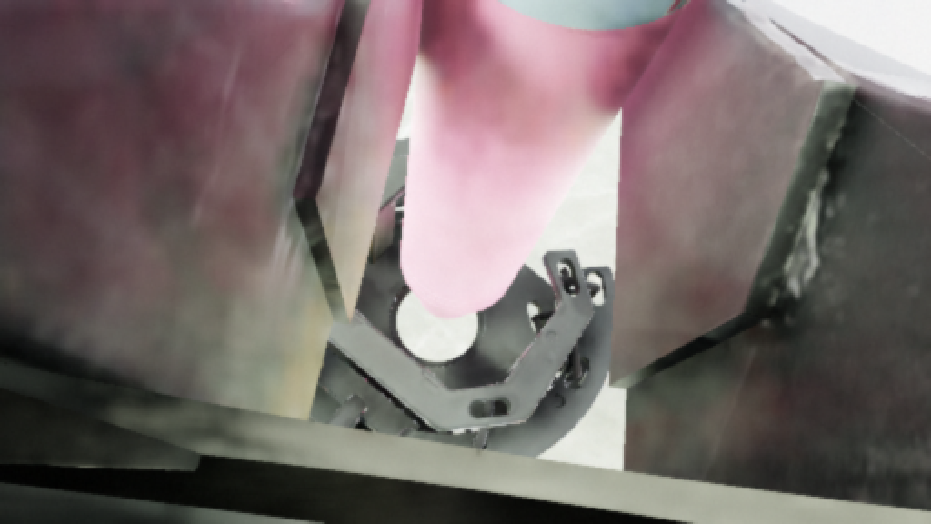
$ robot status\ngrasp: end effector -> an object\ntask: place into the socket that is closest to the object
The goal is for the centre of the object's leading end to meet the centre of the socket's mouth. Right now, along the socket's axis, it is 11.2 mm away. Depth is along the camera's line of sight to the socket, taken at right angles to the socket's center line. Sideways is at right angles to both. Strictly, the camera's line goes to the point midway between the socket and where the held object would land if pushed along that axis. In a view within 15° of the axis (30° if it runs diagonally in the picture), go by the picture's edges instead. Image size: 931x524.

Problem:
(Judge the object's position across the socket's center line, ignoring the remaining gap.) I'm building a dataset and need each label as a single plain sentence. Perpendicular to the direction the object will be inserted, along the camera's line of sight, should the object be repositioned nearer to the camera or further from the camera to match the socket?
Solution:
It should be repositioned nearer to the camera.
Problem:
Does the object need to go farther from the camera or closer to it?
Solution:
Closer to the camera, by 5 mm.
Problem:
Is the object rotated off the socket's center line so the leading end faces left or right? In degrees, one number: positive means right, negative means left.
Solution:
1
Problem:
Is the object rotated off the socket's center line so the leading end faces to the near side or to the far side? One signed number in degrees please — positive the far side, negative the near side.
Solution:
1
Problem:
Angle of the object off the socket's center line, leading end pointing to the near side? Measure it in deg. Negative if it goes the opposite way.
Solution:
-1
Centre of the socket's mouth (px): (437, 319)
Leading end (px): (445, 295)
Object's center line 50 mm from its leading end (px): (463, 242)
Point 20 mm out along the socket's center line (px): (444, 302)
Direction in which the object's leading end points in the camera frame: [-0.12, 0.32, 0.94]
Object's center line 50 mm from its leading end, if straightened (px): (468, 241)
